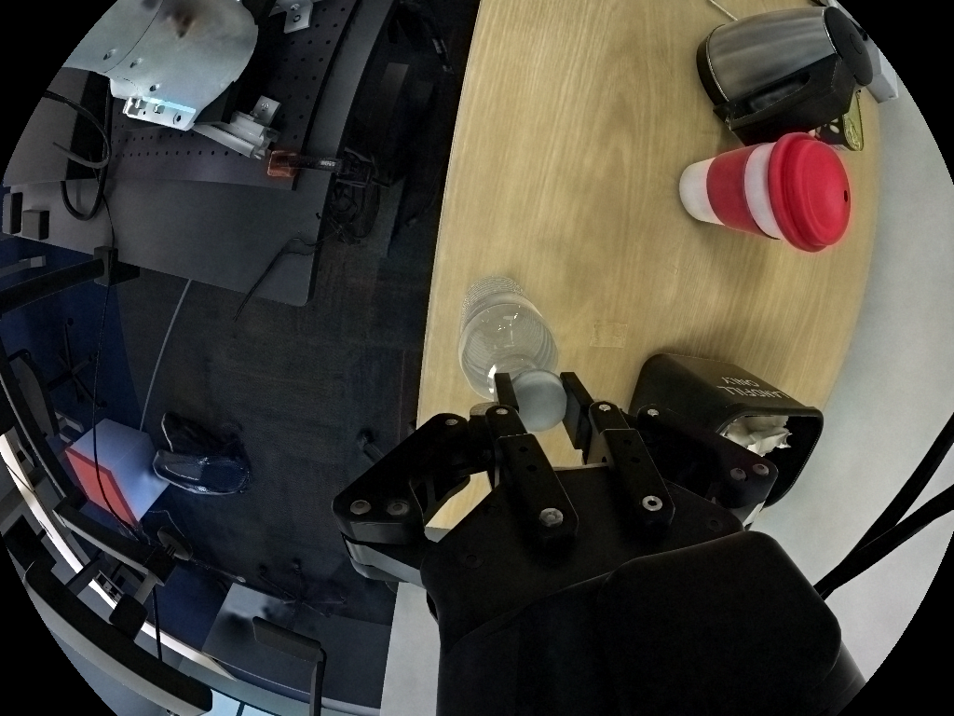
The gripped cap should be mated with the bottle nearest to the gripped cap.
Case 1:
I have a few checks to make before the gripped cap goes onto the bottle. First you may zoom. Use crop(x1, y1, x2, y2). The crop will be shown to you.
crop(480, 330, 600, 450)
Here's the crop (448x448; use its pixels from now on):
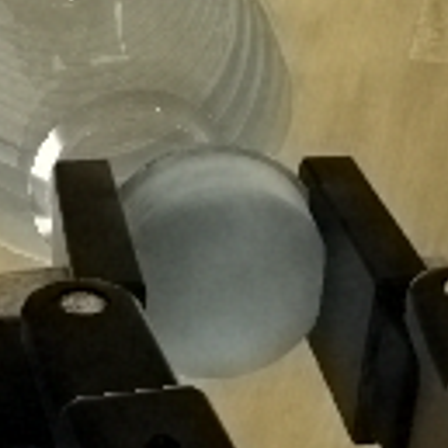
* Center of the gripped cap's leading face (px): (207, 245)
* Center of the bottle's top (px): (137, 200)
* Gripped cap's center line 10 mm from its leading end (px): (221, 283)
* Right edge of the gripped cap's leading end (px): (315, 210)
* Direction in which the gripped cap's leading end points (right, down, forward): [-0.02, -0.37, 0.93]
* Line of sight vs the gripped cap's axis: 30 deg
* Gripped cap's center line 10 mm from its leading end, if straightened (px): (221, 283)
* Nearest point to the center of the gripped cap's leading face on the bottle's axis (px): (154, 266)
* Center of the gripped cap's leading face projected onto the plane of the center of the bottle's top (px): (185, 180)

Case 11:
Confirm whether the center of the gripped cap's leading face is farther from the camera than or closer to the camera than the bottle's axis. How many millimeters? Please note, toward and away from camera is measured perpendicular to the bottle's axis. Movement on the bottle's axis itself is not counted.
0.6 mm closer
